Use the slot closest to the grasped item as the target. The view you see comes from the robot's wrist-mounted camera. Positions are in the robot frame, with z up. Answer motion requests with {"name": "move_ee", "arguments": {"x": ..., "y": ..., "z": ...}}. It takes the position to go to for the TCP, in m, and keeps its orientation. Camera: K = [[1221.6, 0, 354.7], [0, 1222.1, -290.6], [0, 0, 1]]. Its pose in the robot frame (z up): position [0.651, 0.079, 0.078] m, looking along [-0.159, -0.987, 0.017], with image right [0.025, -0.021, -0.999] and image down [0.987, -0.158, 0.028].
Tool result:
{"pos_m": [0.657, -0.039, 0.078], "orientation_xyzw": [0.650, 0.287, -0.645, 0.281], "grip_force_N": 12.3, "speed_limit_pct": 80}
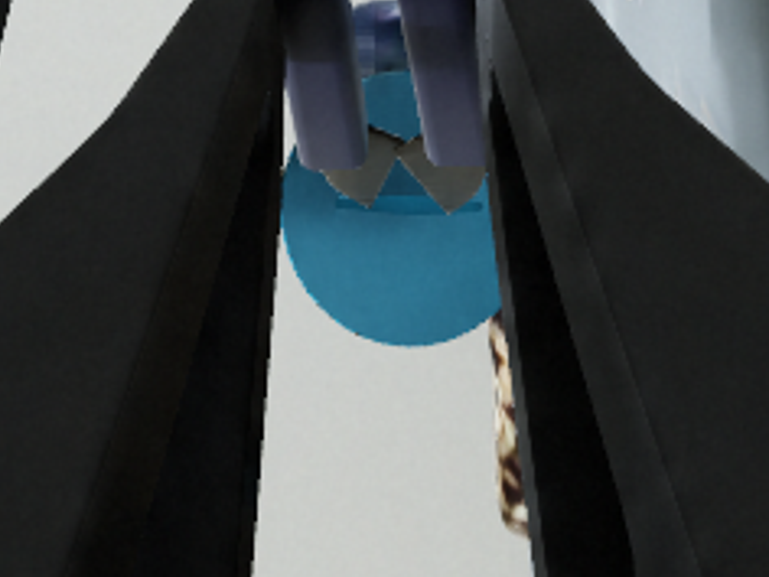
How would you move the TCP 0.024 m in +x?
{"name": "move_ee", "arguments": {"x": 0.681, "y": -0.039, "z": 0.078}}
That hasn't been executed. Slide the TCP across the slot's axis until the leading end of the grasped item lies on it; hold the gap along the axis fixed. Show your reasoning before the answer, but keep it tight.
Now at [0.657, -0.039, 0.078]
Move by [0.001, 0.000, 0.000]
x: 0.657 + 0.001 = 0.658
y: -0.039 + 0.000 = -0.039
z: 0.078 + 0.000 = 0.078
Answer: {"name": "move_ee", "arguments": {"x": 0.658, "y": -0.039, "z": 0.078}}
